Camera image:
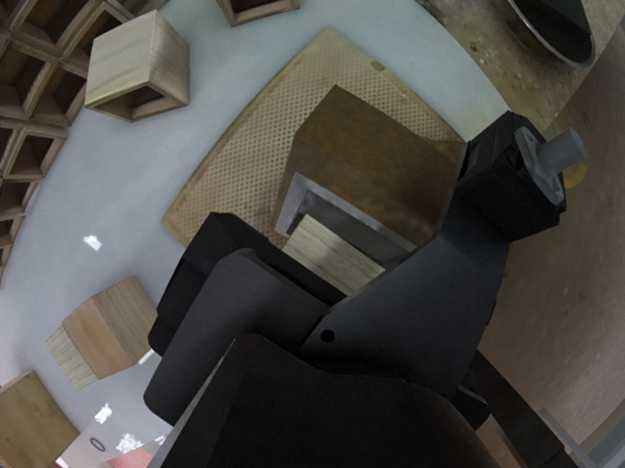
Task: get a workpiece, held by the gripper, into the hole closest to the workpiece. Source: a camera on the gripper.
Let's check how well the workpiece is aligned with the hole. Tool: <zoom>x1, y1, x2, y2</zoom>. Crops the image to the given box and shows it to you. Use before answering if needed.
<zoom>250, 80, 520, 350</zoom>
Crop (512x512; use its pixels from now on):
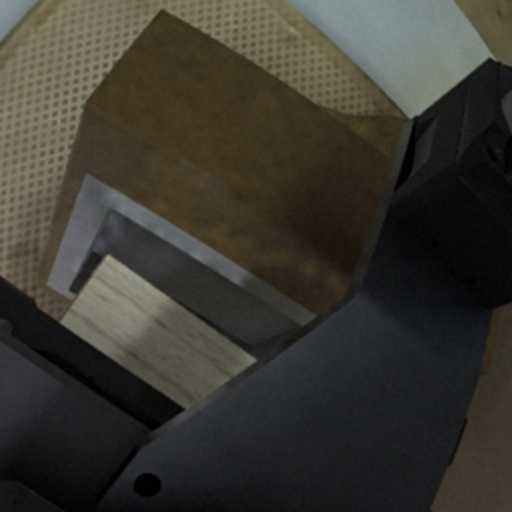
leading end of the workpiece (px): (180, 352)
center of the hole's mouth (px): (186, 318)
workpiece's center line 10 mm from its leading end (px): (166, 375)
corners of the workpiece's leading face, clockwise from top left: (107, 251), (330, 411), (224, 414), (71, 308)
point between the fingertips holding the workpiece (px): (128, 445)
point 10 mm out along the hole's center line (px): (174, 341)
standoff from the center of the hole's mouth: 11 mm
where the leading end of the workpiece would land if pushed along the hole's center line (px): (193, 326)

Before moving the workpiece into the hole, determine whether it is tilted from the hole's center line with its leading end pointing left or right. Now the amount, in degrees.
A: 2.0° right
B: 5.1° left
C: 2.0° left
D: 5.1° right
D

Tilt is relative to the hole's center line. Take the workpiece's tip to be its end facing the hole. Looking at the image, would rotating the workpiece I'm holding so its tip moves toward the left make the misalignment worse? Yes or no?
No

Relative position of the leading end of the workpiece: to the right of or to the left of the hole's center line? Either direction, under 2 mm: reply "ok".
right

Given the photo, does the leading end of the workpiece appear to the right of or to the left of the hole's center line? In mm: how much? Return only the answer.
right, 4 mm

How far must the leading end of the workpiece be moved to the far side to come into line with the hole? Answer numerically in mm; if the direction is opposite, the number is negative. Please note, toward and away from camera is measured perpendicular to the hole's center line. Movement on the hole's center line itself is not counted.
-4

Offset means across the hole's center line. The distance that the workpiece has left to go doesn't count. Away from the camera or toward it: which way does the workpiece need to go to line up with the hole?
toward

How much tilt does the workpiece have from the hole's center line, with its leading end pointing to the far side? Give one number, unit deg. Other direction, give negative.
-2.1

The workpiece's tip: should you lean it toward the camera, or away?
away

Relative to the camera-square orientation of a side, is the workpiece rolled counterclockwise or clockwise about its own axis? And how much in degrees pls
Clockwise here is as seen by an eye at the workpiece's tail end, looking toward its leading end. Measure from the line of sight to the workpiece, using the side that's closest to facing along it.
clockwise, 12.3°
